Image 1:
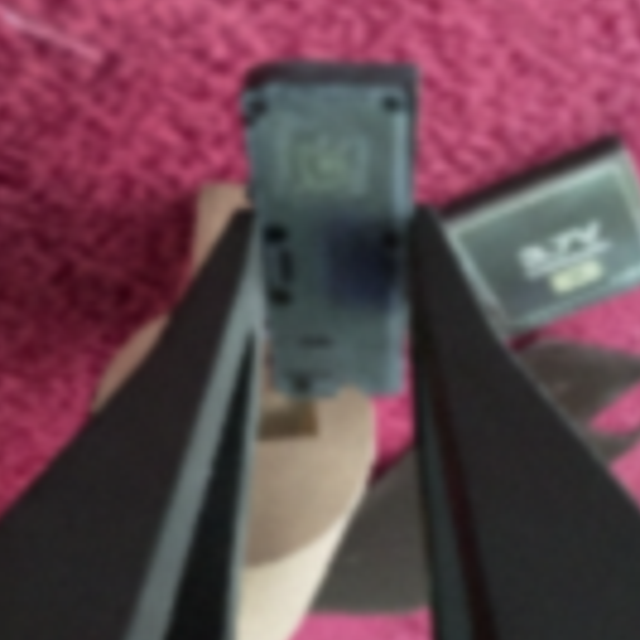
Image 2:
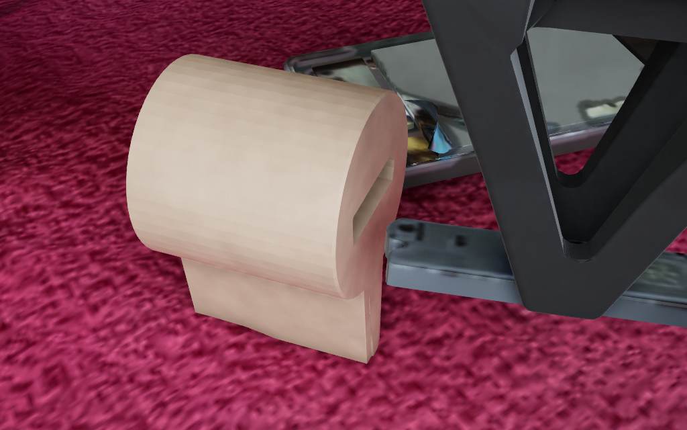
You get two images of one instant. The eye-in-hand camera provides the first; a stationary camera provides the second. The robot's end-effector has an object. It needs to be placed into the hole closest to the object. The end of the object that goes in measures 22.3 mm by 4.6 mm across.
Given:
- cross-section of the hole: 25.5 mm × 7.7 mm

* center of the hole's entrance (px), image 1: (237, 419)
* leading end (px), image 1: (339, 388)
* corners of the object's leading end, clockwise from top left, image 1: (284, 373), (397, 376), (395, 403), (280, 399)
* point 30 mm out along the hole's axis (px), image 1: (271, 307)
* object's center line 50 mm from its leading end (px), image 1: (330, 165)
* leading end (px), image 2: (383, 248)
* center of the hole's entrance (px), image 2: (374, 196)
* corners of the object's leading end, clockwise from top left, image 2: (388, 217), (386, 237), (377, 280), (380, 260)
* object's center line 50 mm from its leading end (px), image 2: (636, 280)
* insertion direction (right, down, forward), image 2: [-0.93, -0.21, 0.30]
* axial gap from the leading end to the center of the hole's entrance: 7.4 mm
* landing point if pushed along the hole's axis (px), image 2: (349, 240)
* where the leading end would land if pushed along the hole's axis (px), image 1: (329, 412)

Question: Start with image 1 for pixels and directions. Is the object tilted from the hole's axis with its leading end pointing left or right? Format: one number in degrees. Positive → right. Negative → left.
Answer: 14.0

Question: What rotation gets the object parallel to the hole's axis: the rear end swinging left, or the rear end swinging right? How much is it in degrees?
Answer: right, 14.0°

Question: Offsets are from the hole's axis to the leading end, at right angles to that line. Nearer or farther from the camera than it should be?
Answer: farther

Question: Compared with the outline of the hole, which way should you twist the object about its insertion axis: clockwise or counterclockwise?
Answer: Twist it counterclockwise.

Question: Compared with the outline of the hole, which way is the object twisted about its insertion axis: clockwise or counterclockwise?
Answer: It's twisted clockwise.

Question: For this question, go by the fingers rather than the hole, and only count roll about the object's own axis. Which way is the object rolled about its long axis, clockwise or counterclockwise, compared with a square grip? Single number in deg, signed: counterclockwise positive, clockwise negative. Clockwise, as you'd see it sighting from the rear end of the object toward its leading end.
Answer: -5.0
